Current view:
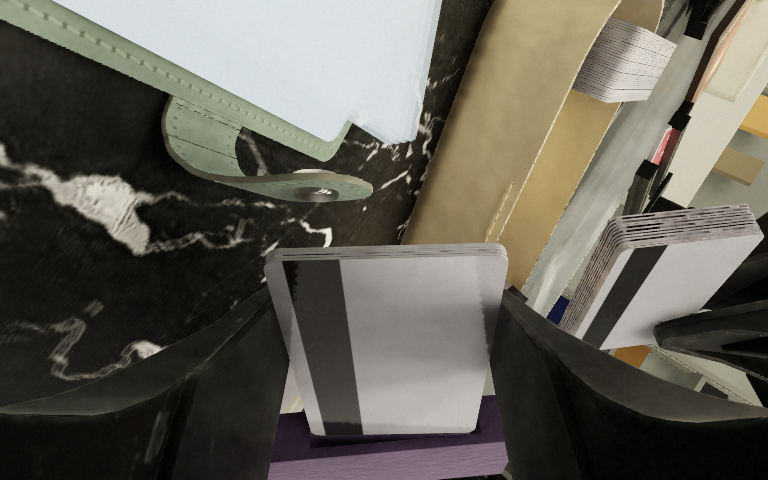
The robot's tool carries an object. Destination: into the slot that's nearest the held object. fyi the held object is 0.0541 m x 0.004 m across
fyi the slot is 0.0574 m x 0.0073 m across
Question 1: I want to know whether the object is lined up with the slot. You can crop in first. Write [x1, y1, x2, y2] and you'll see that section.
[260, 180, 560, 480]
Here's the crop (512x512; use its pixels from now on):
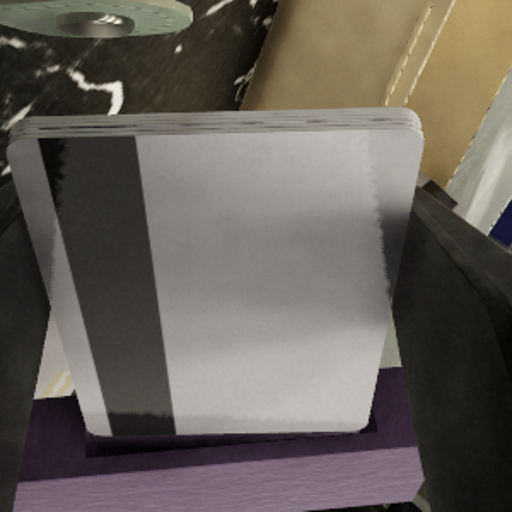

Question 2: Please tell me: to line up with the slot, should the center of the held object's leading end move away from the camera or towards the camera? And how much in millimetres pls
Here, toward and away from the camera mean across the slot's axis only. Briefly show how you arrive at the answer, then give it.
Leading end at (227, 424), slot at (230, 426)
Gap along the axis ≈ 1.5 mm
Pushed straight in, it lands at (227, 426)
Its miss has a component of 0.3 px towards the camera
Scale that way ≈ 5.13 px/mm
Offset = 0.3 / 5.13 = 0.1 mm
Answer: 0.1 mm away

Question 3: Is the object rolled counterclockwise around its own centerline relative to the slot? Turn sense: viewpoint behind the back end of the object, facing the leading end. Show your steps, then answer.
Across its leading end, its midline runs from (93, 426) to (362, 421)
Matched to the slot, that would run from (92, 435) to (360, 412)
So it's rolled about 4° clockwise
Answer: no

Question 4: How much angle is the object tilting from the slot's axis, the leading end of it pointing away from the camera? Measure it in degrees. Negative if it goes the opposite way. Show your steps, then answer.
Leading end at (227, 424)
50 mm back along its center line: (220, 279)
If it were straight, that would be at (222, 317)
The difference has a component of 38.8 px away from the camera
At about 6.01 px/mm, that's 38.8 / 6.01 = 6.5 mm
Its back end leans asin(6.5 / 50) = 7° that way, so its leading end points towards the camera
Answer: -7
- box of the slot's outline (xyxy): [85, 394, 378, 458]
